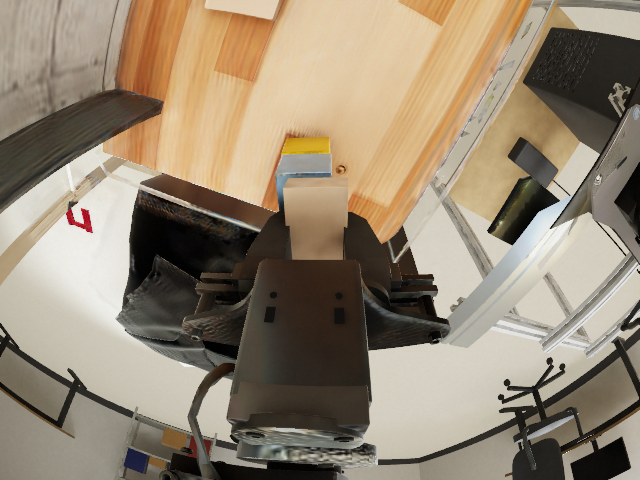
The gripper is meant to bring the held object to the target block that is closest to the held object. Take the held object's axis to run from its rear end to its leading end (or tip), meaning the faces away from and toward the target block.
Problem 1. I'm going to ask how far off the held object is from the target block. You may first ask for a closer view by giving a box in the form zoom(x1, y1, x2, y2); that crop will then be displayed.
zoom(230, 140, 420, 330)
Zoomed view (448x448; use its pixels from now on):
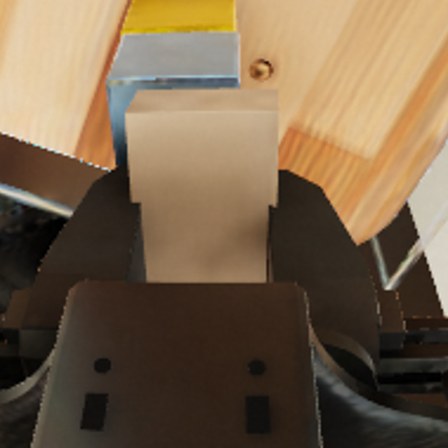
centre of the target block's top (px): (179, 196)
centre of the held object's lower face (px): (210, 216)
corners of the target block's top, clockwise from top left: (102, 79), (240, 75), (243, 292), (131, 293)
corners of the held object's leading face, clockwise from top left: (137, 88), (279, 88), (271, 323), (153, 322)
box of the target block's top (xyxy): [102, 75, 243, 293]
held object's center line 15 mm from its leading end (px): (207, 251)
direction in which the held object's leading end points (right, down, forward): [0.04, -0.50, 0.87]
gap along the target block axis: 7 mm
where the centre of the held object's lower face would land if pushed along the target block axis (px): (211, 198)
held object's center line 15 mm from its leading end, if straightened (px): (207, 259)

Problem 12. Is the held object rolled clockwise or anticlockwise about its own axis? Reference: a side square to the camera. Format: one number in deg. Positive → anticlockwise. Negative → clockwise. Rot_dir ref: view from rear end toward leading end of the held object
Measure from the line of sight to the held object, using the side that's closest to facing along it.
5

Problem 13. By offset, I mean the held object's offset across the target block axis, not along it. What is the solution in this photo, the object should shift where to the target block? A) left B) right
A

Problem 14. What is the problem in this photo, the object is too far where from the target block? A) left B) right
B

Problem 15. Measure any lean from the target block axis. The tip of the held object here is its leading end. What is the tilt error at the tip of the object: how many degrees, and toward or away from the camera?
8° away from the camera

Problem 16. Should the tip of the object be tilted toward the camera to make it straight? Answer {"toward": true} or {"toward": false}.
{"toward": true}

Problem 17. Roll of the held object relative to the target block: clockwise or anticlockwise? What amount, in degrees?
clockwise, 1 degree
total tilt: 8 degrees
